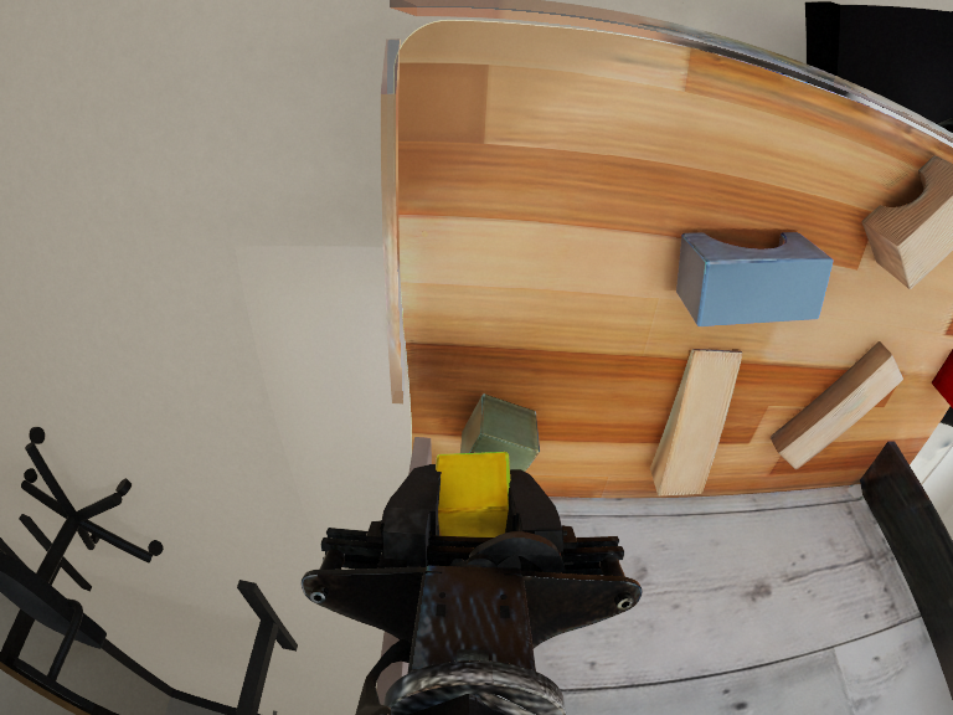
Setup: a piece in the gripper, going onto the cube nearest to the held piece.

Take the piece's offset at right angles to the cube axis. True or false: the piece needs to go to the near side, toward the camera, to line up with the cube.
False
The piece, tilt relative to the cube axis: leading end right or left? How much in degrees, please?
1 degree left
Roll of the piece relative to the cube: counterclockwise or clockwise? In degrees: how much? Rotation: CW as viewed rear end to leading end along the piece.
26 degrees counterclockwise
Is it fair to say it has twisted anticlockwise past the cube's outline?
Yes
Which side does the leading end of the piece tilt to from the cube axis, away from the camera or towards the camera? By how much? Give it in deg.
0 degrees
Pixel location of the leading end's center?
(474, 474)
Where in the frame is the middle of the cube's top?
(498, 463)
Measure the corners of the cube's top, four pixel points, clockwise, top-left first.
(481, 433), (541, 452), (513, 488), (457, 472)
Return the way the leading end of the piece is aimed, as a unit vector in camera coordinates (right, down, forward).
[0.01, -0.59, 0.81]
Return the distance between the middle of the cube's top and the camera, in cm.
23.1 cm
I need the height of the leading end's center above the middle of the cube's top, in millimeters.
21.6
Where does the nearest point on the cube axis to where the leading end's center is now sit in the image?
(498, 499)
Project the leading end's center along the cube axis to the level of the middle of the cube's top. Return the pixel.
(476, 438)
